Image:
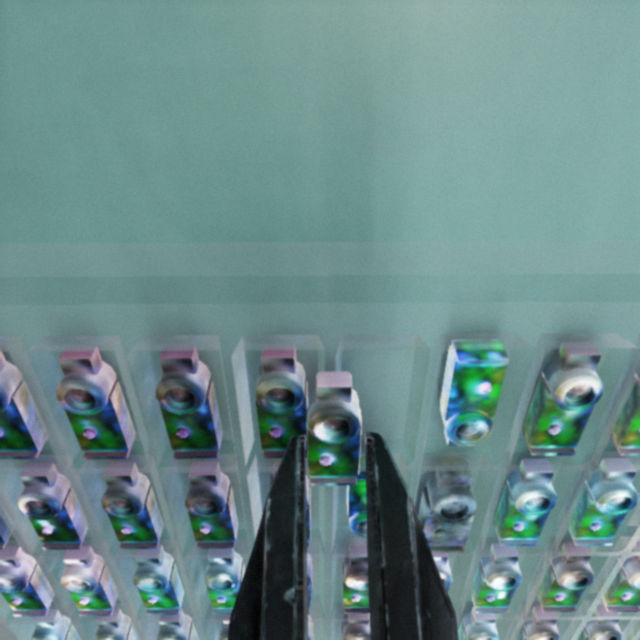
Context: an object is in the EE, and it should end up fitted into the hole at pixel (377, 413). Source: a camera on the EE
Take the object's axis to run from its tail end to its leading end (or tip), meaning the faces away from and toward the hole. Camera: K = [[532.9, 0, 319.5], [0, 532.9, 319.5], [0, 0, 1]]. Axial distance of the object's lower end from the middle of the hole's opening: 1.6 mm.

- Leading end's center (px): (333, 418)
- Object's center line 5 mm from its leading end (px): (333, 434)
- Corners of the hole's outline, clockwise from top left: (335, 349), (430, 349), (412, 465), (333, 466)
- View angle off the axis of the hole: 46°
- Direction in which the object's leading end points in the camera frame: [-0.01, -0.62, 0.79]
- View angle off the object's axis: 49°
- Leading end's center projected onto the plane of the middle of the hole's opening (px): (333, 413)
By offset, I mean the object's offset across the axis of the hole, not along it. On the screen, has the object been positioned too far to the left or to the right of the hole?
It has been positioned too far to the left.
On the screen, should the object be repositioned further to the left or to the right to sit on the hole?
It should be repositioned further to the right.
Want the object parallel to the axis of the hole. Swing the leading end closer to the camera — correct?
No
